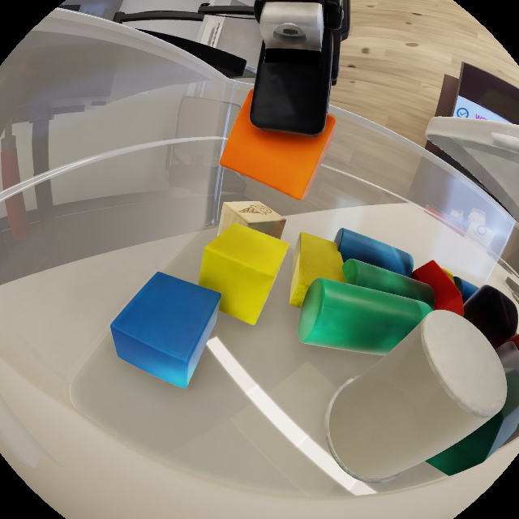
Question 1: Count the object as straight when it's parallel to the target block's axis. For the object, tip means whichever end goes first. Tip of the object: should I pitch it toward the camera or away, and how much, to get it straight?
Away, 7°

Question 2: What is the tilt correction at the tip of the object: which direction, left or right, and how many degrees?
Right, 9°

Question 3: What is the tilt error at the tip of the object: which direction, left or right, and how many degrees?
Left, 9°
